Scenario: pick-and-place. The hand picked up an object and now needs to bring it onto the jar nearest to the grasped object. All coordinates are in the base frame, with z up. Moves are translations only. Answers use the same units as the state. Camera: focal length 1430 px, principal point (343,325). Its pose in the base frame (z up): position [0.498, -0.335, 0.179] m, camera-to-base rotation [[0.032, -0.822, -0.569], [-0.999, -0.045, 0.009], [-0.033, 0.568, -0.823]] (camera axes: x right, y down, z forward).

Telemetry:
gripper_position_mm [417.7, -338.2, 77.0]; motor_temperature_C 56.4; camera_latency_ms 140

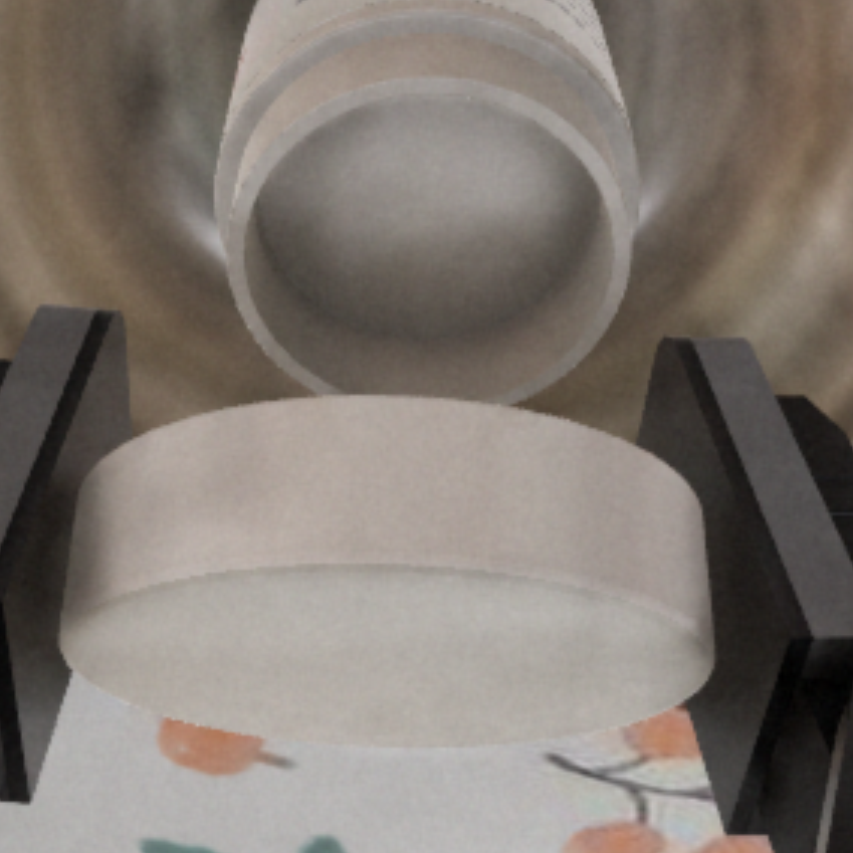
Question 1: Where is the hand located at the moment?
[417.7, -338.2, 77.0]
